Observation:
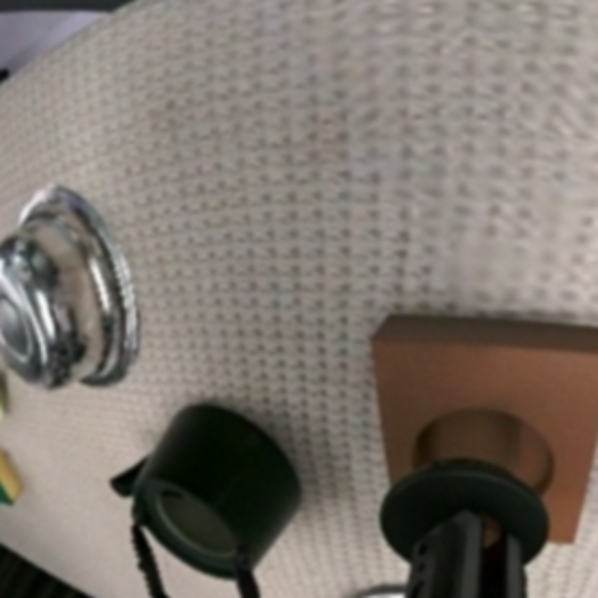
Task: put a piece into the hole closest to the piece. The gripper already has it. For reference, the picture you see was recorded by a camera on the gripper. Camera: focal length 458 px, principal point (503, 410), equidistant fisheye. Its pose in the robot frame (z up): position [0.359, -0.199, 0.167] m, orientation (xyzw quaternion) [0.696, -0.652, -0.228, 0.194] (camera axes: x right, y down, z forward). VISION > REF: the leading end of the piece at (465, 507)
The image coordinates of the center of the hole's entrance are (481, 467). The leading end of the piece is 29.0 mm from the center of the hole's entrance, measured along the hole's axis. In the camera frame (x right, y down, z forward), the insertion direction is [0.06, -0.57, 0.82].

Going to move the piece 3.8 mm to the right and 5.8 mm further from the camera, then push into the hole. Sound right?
No. Tilt the piece's tail end 3 degrees to the left, pivoting on its leading end. Then make that move, and slide it straight in.
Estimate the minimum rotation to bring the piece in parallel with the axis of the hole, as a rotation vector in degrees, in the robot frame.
[-4, 0, 0]
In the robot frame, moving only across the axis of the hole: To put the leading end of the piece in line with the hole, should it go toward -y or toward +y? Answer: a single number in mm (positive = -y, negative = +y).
+3.1
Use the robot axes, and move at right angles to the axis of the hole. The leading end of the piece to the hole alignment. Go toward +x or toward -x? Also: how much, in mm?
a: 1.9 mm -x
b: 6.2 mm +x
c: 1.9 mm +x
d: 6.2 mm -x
d
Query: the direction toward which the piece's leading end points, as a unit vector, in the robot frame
[0.00, 0.06, -1.00]
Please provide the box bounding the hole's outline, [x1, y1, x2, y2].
[411, 408, 554, 516]
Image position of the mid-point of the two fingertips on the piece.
(472, 553)
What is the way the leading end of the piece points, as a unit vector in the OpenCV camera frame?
[0.00, -0.57, 0.82]
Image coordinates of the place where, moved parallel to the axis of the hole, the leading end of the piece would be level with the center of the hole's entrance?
(474, 456)
